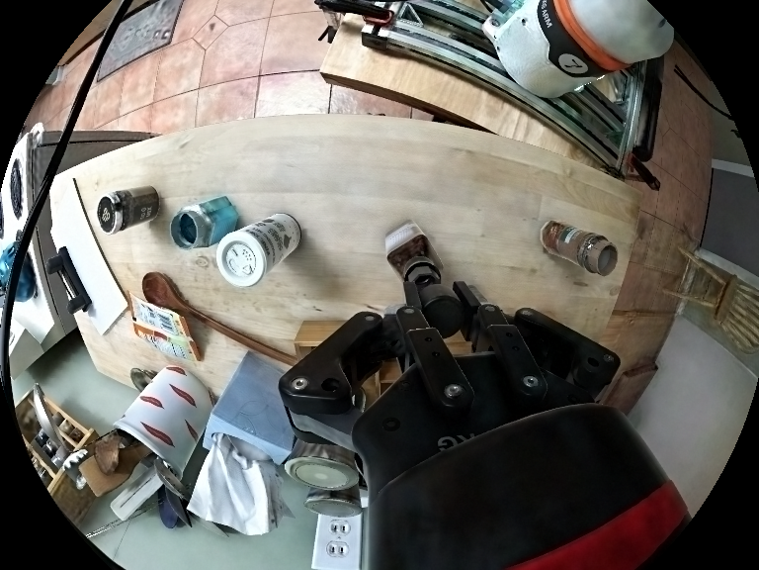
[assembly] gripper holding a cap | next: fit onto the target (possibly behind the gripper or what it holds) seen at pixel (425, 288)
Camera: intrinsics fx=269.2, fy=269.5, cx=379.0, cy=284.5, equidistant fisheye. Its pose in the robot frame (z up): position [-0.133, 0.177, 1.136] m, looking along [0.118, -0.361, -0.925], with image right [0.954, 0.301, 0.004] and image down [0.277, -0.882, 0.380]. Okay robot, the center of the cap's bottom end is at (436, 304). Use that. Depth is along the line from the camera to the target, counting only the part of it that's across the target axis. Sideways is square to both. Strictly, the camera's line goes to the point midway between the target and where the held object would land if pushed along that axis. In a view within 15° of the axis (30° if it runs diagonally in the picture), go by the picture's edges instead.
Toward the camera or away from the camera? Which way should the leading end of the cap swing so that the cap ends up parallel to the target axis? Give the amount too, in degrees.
Toward, 0.4 degrees

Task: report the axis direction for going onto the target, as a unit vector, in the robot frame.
[0.00, 0.00, -1.00]

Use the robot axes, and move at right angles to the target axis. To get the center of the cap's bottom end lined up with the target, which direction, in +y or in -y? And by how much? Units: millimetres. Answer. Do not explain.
+y, 1.3 mm

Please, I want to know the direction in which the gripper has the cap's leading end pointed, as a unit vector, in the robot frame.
[0.01, -0.01, -1.00]

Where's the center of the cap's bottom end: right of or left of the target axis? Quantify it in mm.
Right, 1.8 mm

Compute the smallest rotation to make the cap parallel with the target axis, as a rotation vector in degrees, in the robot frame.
[0, 0, 0]

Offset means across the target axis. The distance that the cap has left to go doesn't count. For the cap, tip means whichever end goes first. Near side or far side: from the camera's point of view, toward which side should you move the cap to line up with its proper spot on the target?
Near side

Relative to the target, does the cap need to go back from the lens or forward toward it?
Forward toward the lens, 3.5 mm.
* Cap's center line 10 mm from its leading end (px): (439, 312)
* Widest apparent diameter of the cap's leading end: 44 px
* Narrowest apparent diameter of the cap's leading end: 39 px
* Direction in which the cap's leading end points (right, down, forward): [0.00, -0.37, 0.93]
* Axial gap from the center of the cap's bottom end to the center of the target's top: 19.7 mm
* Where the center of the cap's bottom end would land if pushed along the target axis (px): (430, 291)
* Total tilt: 0.4 degrees
